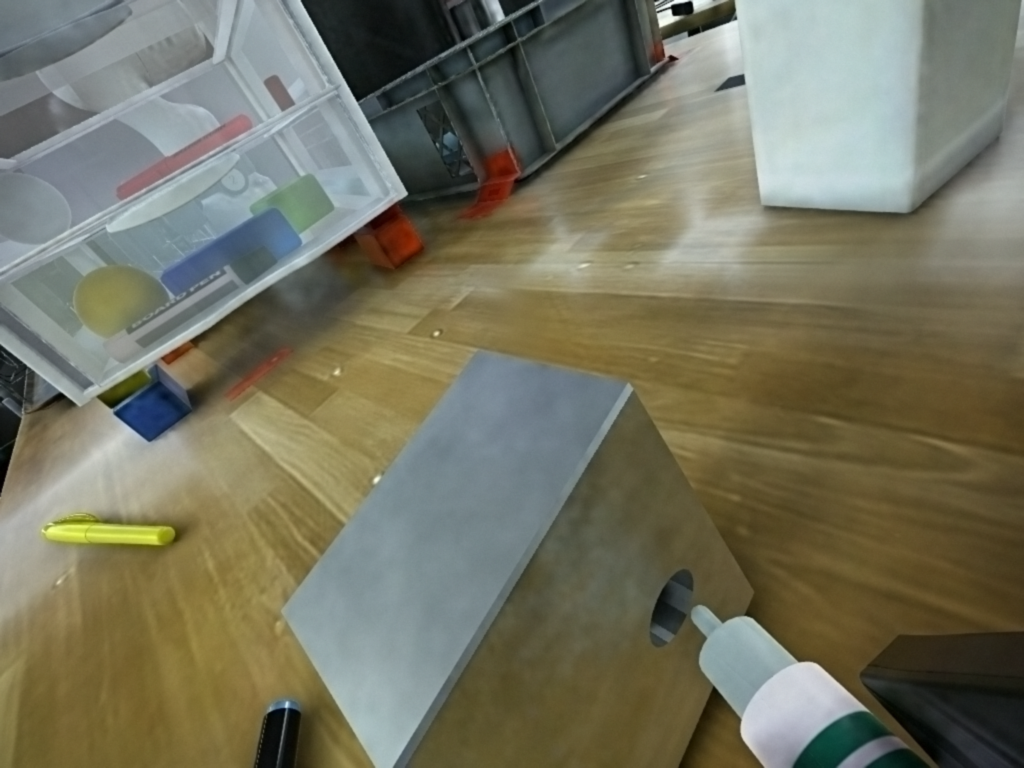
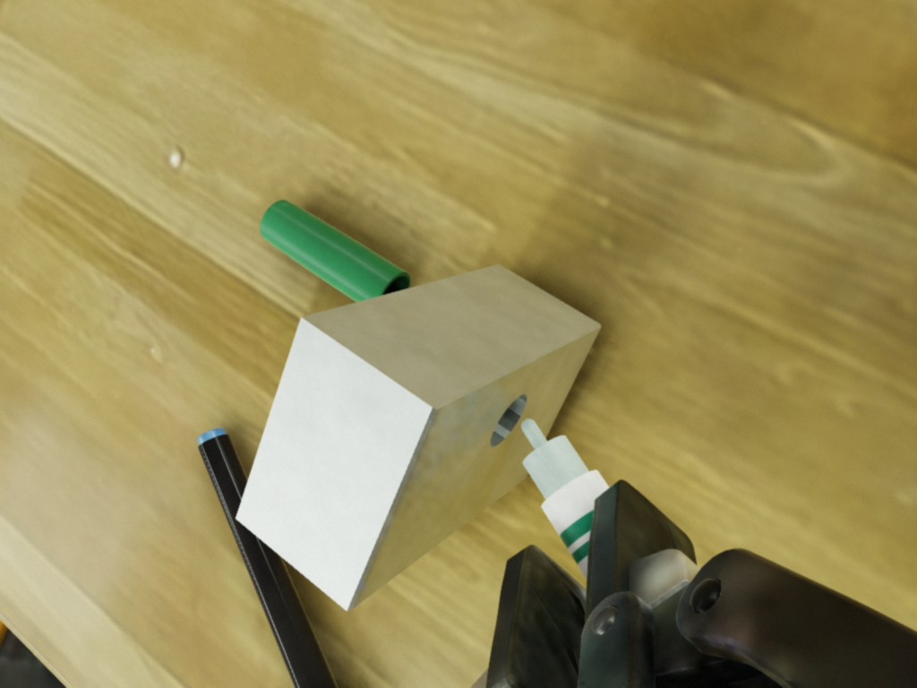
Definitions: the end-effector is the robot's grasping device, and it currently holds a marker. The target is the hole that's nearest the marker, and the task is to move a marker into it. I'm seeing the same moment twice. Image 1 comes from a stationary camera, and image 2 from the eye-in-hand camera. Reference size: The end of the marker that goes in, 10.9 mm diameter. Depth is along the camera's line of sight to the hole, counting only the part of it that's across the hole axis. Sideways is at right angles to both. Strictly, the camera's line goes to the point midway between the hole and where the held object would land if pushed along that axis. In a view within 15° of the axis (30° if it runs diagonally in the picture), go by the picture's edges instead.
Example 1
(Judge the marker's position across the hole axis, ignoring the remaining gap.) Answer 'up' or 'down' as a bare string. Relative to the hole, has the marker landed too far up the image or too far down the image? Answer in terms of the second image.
up

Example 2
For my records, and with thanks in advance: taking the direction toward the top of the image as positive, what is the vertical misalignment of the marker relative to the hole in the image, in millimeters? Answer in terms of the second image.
+2.0 mm

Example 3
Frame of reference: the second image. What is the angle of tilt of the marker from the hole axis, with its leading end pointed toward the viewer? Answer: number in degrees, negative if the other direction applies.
-1

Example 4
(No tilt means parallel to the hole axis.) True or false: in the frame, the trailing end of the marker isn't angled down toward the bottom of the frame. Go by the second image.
False

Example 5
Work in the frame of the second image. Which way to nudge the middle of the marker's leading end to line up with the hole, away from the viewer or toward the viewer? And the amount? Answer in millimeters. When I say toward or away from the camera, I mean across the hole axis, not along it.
0.1 mm toward

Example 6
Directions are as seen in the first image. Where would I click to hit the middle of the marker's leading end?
(694, 609)

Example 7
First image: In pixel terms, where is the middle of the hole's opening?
(672, 607)

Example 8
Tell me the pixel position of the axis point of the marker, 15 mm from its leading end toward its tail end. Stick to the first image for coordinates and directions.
(766, 687)

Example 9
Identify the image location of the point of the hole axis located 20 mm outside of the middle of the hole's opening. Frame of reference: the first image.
(804, 683)

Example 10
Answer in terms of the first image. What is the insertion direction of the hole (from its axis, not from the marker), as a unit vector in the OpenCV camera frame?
[-0.66, -0.18, 0.73]

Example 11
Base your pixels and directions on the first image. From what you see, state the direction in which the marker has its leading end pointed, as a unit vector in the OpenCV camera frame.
[-0.33, -0.30, 0.90]

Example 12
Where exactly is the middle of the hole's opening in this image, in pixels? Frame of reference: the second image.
(508, 420)

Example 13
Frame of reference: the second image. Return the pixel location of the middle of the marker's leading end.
(524, 419)

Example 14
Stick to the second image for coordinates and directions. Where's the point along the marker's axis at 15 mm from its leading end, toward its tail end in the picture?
(562, 477)

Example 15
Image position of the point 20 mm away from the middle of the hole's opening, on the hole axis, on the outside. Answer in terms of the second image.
(585, 471)

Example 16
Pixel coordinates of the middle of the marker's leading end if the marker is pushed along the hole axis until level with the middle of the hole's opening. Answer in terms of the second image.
(514, 413)

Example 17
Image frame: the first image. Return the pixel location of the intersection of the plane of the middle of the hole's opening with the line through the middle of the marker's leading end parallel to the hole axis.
(679, 600)
